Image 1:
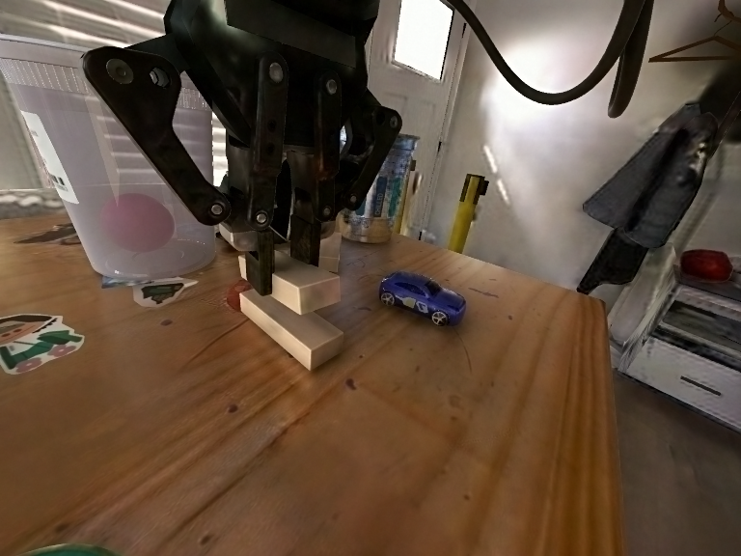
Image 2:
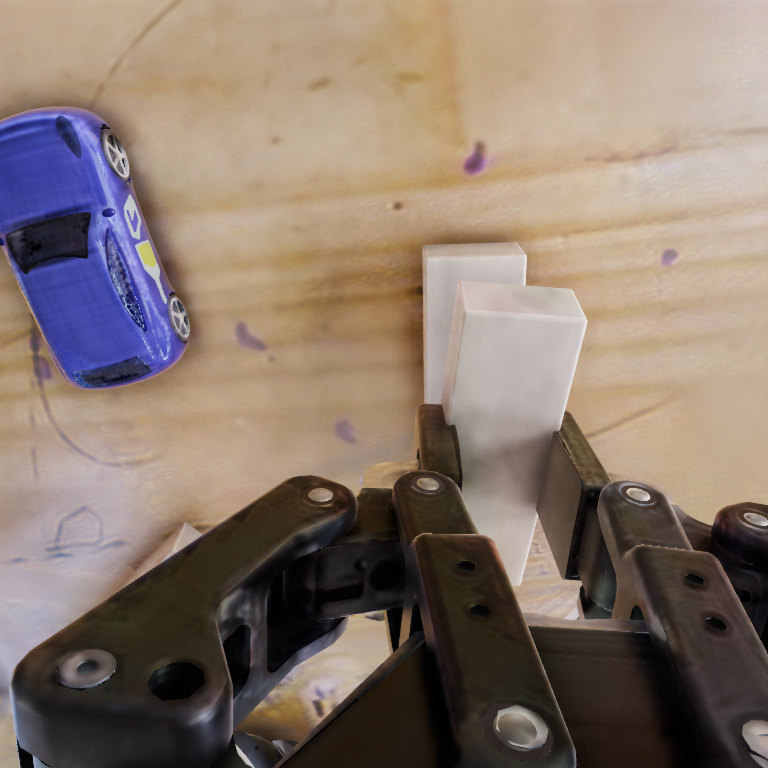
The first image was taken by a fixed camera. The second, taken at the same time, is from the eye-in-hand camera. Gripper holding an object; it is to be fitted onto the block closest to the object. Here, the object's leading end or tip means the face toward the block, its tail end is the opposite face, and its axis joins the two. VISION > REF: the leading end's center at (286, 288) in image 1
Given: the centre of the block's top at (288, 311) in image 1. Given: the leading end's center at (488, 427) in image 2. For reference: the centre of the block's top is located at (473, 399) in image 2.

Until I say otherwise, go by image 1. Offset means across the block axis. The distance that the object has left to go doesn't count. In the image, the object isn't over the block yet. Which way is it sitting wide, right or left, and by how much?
Left, 1 mm
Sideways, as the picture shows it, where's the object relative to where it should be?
Too far left
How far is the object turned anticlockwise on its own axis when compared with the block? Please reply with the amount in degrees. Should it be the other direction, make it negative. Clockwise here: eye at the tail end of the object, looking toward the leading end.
-6.2
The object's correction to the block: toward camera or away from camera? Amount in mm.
Away from camera, 1 mm.
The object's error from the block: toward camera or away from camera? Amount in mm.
Toward camera, 1 mm.
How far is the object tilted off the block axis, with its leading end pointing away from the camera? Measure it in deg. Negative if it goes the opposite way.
-8.2
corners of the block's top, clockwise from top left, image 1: (238, 292), (272, 282), (344, 332), (310, 351)
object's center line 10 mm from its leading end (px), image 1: (284, 272)
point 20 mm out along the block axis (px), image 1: (288, 282)
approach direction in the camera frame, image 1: [-0.12, 0.89, 0.44]
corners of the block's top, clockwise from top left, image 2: (423, 257), (529, 254), (516, 521), (425, 523)
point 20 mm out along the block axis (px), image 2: (482, 434)
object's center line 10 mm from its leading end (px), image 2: (493, 453)
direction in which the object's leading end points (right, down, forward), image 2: [0.01, -0.54, 0.84]
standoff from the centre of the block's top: 17 mm
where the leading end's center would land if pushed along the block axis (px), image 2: (480, 398)
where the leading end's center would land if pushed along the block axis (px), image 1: (286, 312)
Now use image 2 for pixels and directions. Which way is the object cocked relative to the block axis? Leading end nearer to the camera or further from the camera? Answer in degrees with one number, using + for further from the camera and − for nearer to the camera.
-9.2
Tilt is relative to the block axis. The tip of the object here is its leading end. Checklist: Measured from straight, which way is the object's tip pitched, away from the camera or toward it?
The tip is pitched 9.2° toward the camera.
